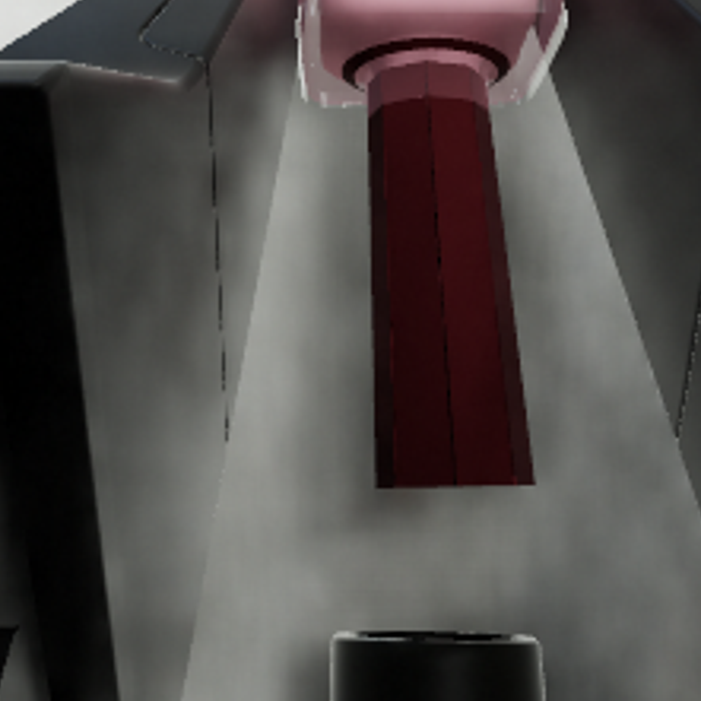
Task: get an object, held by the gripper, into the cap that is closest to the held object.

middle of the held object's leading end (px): [455, 487]
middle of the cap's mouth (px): [434, 635]
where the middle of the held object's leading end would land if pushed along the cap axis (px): [464, 643]
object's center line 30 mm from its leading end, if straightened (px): [432, 96]
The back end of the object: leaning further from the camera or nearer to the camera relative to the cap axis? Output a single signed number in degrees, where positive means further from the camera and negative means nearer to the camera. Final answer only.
-3
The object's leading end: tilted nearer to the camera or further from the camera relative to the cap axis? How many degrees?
further, 3°
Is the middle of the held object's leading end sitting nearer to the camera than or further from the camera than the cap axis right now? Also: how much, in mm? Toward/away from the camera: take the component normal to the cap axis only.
Hard to tell from this view: probably between 20.0 mm nearer and 2.0 mm further. I'd look again from closer, or from another side.
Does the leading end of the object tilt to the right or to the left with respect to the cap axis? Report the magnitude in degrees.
right, 1°
